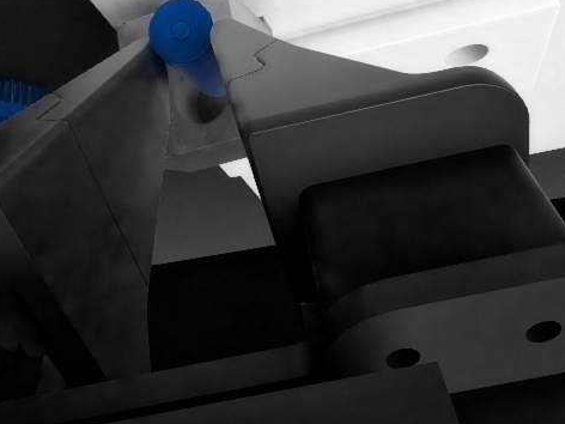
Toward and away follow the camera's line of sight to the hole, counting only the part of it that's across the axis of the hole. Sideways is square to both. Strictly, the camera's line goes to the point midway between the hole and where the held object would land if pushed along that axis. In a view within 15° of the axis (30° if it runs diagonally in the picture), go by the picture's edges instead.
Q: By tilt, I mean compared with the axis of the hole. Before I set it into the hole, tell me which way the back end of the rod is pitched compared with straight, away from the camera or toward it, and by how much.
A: Toward the camera by 11°
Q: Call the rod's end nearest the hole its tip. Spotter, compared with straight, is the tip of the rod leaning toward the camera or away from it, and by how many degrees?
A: Away from the camera, 11°
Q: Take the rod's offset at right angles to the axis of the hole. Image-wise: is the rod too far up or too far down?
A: Too far up
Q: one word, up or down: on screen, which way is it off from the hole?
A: up
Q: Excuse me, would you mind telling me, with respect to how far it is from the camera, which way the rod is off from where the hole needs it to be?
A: Too near the camera
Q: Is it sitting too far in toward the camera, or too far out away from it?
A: Too far in toward the camera
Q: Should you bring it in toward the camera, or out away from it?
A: Out away from it
